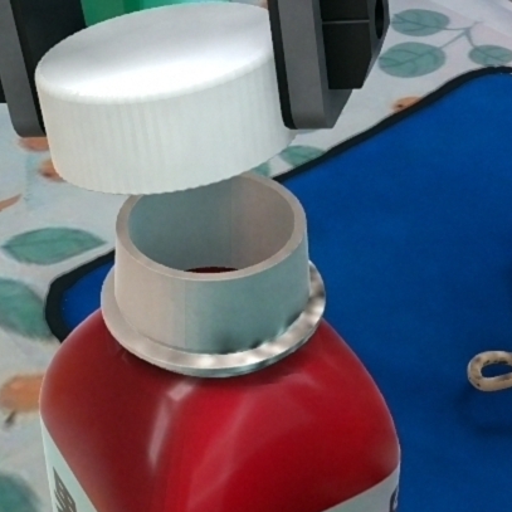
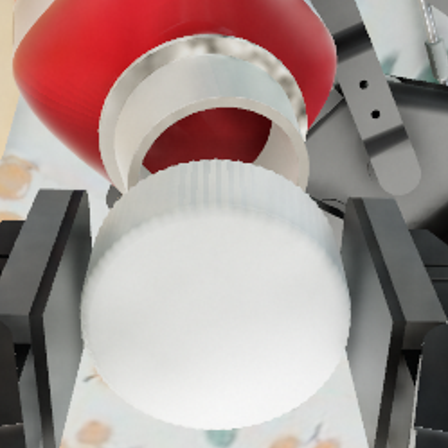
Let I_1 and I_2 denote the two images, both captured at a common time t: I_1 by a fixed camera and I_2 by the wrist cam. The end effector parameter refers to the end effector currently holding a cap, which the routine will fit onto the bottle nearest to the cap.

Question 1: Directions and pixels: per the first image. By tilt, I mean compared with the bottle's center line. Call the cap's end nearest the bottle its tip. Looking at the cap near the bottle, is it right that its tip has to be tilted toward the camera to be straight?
No
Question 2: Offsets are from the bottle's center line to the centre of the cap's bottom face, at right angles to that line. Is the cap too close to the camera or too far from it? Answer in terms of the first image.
Too close
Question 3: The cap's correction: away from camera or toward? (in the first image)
Away from the camera.
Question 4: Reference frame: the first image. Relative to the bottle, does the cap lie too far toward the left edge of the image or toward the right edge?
It lies too far toward the left edge.
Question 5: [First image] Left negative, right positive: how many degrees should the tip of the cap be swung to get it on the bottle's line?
-8°
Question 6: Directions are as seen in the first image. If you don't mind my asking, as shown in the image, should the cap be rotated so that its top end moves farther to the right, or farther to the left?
Its top end should move 8° farther to the right.
